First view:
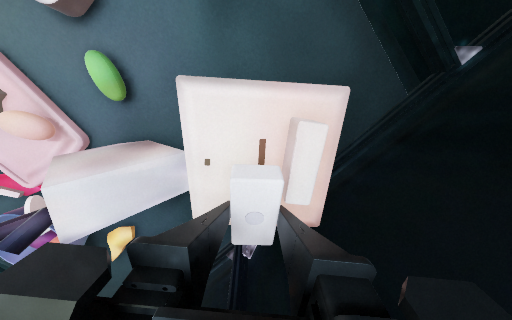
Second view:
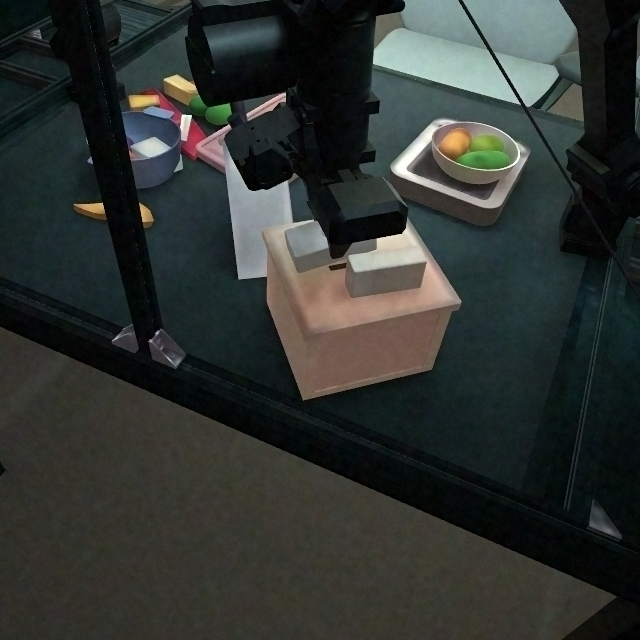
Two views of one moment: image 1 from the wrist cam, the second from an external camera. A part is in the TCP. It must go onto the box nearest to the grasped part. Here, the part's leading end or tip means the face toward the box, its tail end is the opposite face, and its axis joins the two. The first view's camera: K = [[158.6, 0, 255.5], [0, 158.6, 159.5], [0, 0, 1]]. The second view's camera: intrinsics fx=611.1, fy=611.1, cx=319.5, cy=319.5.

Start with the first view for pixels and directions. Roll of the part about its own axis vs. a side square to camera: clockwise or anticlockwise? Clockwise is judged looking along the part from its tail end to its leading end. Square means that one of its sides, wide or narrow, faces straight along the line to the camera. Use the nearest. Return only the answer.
Clockwise

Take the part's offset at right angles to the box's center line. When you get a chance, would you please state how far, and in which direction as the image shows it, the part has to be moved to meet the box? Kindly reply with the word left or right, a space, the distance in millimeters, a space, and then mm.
right 8.4 mm

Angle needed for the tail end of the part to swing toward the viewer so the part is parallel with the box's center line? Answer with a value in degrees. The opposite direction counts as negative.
+10.2

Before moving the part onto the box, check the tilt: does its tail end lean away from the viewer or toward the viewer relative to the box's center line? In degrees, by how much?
Away, 10.2°

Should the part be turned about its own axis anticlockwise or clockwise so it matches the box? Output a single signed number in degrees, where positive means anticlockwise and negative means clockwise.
+0.3

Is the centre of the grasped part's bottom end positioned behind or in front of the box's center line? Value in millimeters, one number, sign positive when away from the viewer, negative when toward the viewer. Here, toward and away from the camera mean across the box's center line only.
+26.2

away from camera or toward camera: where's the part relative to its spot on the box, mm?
away from camera, 26.2 mm

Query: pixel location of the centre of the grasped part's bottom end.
[254, 199]

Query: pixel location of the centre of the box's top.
[260, 164]

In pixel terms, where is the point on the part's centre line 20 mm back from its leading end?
[254, 216]

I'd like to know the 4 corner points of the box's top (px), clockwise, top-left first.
[174, 74], [352, 84], [319, 227], [191, 225]

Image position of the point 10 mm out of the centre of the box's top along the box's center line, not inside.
[260, 168]

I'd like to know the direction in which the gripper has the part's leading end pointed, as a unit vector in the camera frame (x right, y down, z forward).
[-0.03, -0.50, 0.86]

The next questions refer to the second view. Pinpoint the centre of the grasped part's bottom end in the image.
[331, 248]

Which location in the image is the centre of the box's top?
[357, 262]

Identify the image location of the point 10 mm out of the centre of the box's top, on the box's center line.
[358, 255]

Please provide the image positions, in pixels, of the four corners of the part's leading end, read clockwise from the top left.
[286, 246], [363, 223], [378, 250], [298, 274]

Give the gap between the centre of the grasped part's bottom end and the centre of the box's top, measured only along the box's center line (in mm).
20.3 mm

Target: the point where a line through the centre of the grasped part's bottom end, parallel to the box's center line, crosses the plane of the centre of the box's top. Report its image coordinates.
[329, 264]

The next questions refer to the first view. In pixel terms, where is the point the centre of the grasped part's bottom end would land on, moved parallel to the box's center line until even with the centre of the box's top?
[253, 188]

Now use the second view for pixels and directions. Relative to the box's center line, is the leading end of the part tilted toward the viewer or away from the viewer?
Away
